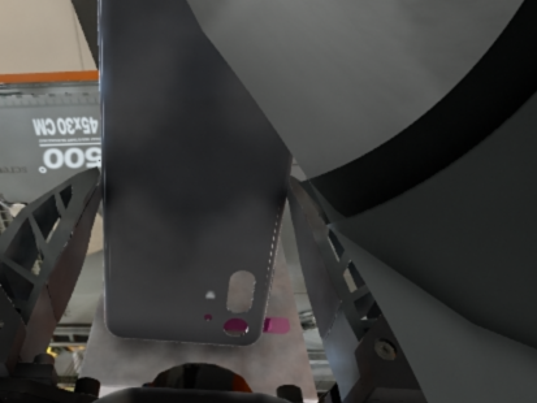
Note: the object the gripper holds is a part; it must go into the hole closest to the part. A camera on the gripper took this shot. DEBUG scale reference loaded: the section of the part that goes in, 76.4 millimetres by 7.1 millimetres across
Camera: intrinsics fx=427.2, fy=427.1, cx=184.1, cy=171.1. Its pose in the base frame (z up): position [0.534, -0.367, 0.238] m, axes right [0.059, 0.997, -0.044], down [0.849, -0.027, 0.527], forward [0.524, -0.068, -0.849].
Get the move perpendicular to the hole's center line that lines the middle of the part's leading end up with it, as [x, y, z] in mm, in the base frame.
[0.8, 7.5, -14.2]
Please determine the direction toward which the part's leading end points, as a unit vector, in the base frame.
[0.98, -0.11, 0.13]
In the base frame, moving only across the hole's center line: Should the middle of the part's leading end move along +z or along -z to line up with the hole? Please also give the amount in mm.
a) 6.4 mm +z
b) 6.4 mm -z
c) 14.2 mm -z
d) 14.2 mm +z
c
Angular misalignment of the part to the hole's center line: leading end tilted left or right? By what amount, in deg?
0°
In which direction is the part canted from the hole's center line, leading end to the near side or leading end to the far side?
near side
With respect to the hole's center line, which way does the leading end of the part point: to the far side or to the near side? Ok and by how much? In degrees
near side, 8°
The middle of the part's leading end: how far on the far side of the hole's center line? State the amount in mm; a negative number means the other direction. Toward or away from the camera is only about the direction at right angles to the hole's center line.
-14.5
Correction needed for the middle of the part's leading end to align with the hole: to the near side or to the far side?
far side
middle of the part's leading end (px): (182, 339)
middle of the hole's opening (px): (197, 320)
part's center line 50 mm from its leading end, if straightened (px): (187, 265)
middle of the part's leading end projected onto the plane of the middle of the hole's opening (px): (182, 342)
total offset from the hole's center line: 16.1 mm
